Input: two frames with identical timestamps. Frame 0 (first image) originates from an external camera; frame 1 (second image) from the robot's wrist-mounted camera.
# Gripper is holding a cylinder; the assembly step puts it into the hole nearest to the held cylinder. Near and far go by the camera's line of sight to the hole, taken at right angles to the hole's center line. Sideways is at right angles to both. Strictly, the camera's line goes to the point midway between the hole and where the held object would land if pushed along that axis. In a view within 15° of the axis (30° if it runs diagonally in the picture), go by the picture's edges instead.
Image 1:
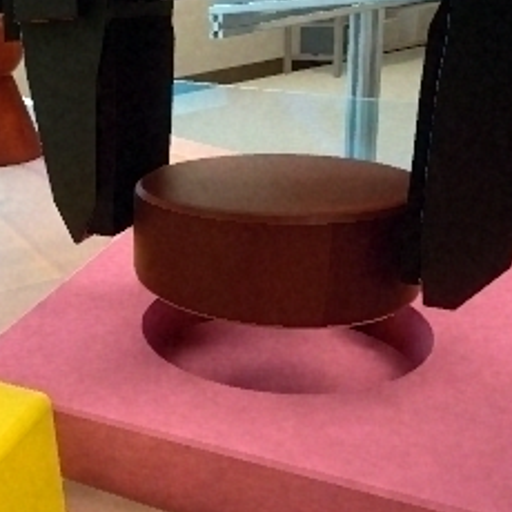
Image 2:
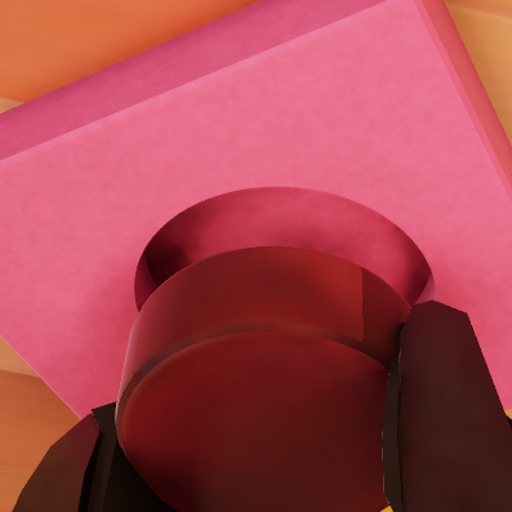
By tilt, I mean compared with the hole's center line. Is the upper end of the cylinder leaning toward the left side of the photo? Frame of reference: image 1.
No
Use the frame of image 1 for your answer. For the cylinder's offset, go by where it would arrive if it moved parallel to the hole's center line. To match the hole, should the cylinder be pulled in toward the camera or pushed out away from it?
Pushed out
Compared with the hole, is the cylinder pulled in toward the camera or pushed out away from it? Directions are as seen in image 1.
Pulled in
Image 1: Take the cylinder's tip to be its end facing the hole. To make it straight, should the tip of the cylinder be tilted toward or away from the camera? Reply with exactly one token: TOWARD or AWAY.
AWAY
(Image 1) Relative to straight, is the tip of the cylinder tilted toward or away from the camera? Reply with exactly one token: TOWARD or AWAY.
TOWARD
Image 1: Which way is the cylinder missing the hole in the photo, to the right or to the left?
It's missing it to the left.
